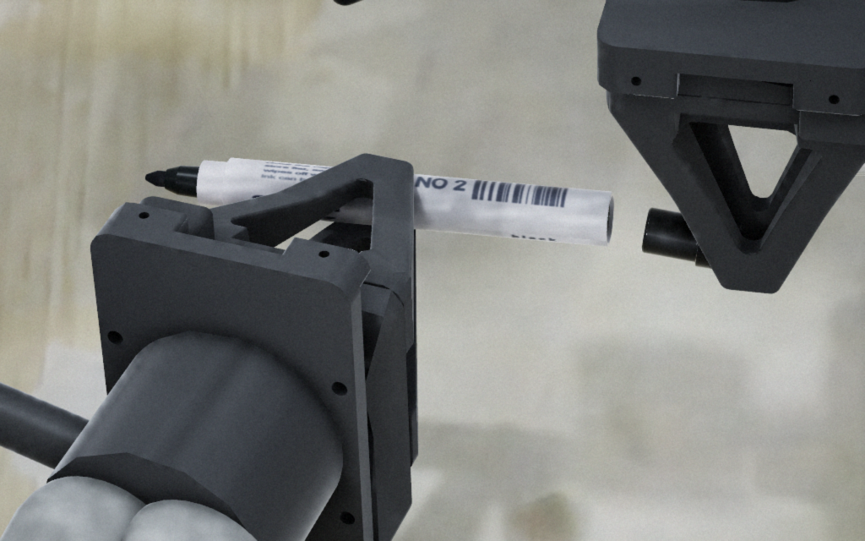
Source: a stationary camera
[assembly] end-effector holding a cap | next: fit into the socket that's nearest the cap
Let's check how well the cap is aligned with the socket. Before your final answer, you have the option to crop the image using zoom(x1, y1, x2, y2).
zoom(600, 170, 720, 290)
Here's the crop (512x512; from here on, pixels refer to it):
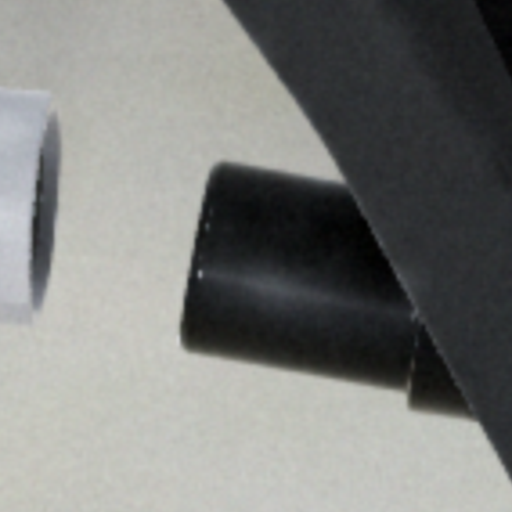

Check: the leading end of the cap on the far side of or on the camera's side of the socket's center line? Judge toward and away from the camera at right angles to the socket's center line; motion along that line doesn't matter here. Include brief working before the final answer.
Leading end at (194, 254), socket at (45, 210)
Gap along the axis ≈ 8.7 mm
Pushed straight in, it lands at (49, 241)
Its miss has a component of 7.2 px away from the camera
Scale that way ≈ 1.91 px/mm
Offset = 7.2 / 1.91 = 3.8 mm
Final answer: far side

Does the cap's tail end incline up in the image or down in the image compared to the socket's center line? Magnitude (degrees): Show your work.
Leading end at (194, 254)
10 mm back along its center line: (359, 284)
If it were straight, that would be at (361, 269)
The difference has a component of 15.3 px down in the image
At about 16.77 px/mm, that's 15.3 / 16.77 = 0.9 mm
Its tail end leans asin(0.9 / 10) = 5° that way, so its leading end points up in the image
Final answer: down, 5°

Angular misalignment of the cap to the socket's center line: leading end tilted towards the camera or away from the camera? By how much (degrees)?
towards, 4°

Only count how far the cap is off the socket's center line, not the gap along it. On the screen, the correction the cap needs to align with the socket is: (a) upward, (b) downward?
(a) upward

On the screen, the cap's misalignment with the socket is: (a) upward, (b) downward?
(b) downward
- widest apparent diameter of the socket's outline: 202 px
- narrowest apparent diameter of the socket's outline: 23 px
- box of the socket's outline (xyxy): [30, 110, 60, 311]
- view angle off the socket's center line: 83°
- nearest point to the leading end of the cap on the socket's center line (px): (190, 223)
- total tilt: 7°
